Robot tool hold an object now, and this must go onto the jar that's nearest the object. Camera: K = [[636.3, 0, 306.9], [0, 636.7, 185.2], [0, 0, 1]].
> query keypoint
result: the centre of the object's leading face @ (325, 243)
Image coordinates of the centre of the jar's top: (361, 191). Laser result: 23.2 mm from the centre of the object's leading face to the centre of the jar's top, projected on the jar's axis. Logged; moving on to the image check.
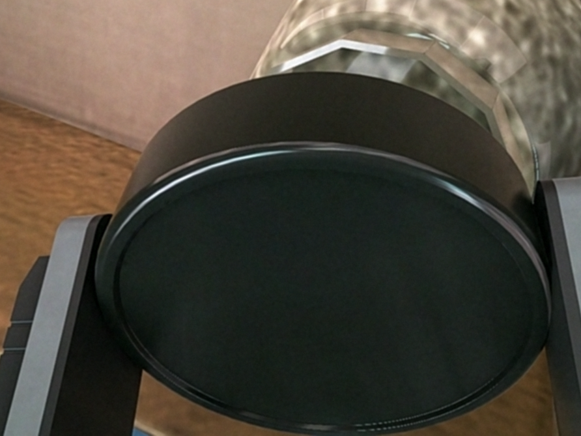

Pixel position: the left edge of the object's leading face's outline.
(135, 247)

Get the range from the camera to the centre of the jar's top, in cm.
12.5 cm

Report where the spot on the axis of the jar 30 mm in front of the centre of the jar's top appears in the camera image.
(308, 263)

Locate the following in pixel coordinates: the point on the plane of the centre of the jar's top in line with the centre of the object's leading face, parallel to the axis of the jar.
(364, 191)

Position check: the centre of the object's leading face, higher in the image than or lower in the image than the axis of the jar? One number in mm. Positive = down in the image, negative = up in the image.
0

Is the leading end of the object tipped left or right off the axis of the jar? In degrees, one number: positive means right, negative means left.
-14

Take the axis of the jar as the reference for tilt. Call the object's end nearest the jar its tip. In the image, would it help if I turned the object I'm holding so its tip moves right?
Yes

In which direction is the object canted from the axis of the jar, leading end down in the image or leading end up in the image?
Up

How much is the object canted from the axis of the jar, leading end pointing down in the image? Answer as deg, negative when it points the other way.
-18

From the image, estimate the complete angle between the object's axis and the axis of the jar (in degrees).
24°
